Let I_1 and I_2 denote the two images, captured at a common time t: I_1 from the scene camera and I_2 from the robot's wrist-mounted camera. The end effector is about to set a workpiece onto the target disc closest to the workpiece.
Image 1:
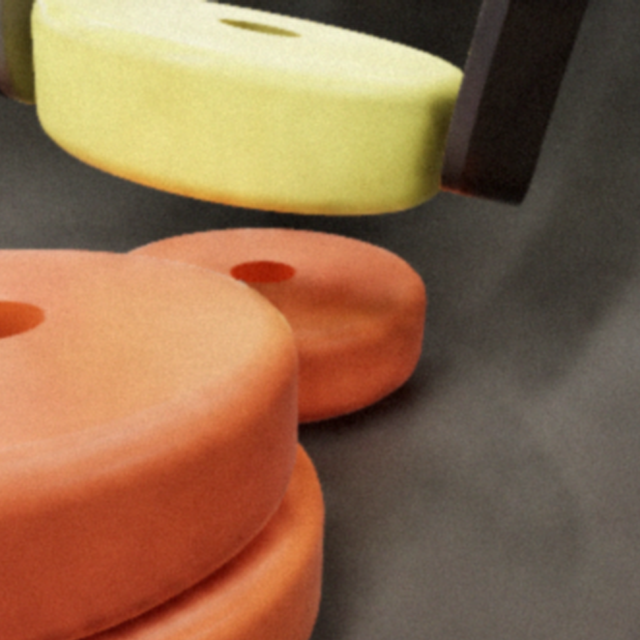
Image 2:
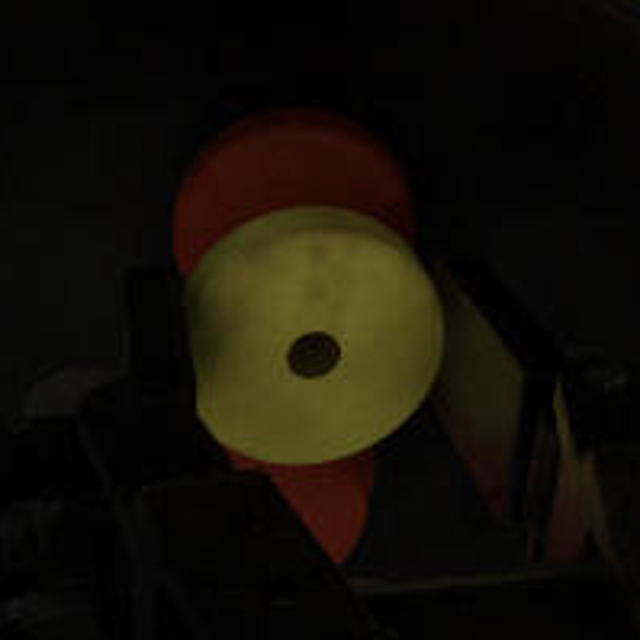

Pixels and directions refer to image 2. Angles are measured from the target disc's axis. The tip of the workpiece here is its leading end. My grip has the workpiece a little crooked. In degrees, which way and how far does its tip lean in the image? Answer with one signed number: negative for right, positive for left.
8°
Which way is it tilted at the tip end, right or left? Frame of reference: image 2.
left
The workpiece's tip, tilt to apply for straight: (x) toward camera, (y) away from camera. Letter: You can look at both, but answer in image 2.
y
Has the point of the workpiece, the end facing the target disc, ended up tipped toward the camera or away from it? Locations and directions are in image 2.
Toward the camera
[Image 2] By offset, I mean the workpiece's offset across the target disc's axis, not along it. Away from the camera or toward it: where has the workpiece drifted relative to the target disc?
Away from it
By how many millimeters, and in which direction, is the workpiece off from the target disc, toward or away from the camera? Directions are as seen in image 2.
6.7 mm away from the camera
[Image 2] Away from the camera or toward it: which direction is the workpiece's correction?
Toward the camera.
